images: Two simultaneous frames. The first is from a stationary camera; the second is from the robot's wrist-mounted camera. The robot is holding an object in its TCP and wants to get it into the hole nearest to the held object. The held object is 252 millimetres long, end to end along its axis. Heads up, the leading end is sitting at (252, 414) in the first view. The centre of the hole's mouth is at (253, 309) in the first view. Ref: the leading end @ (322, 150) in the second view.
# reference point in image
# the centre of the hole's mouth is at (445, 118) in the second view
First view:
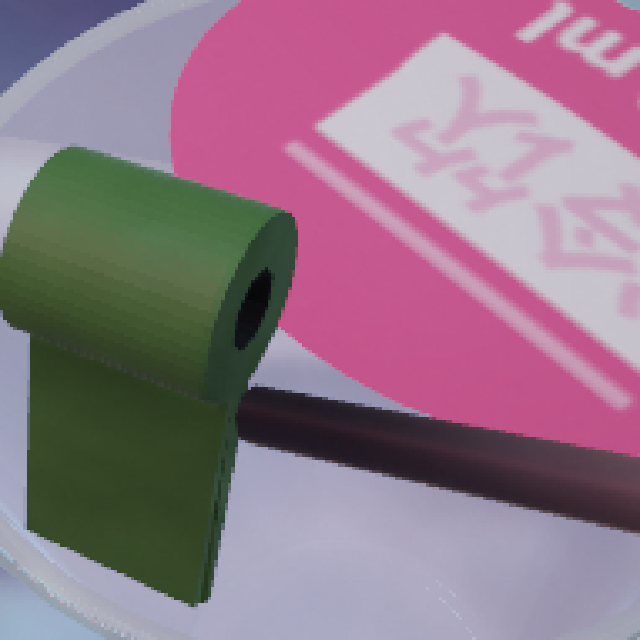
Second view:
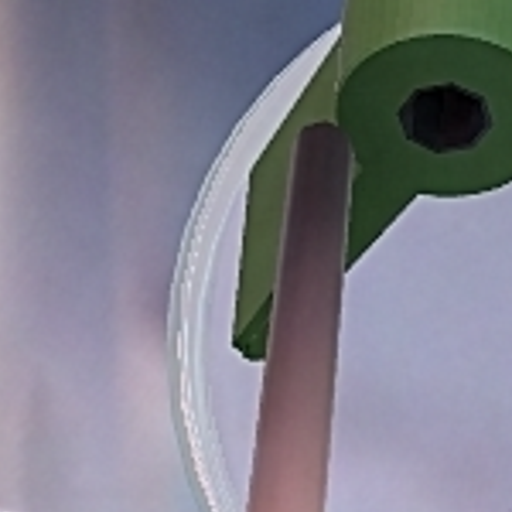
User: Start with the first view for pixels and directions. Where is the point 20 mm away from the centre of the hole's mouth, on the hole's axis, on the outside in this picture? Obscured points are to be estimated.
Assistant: (499, 395)

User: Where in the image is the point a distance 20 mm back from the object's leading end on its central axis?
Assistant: (502, 467)

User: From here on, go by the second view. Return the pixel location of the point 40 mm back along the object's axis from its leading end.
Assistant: (290, 467)

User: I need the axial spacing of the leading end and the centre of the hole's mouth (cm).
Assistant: 0.43 cm

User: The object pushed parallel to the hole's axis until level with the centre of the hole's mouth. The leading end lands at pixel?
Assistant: (327, 104)

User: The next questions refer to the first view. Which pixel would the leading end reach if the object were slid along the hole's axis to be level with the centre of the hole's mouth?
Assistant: (202, 395)

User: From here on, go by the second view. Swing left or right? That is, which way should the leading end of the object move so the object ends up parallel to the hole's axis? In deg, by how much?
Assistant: 0°

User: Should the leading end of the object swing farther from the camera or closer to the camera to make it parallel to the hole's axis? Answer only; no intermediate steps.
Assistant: Closer

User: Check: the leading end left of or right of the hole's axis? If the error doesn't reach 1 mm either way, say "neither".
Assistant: Left

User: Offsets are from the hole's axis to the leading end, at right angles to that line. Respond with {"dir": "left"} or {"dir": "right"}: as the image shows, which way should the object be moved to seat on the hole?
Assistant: {"dir": "right"}
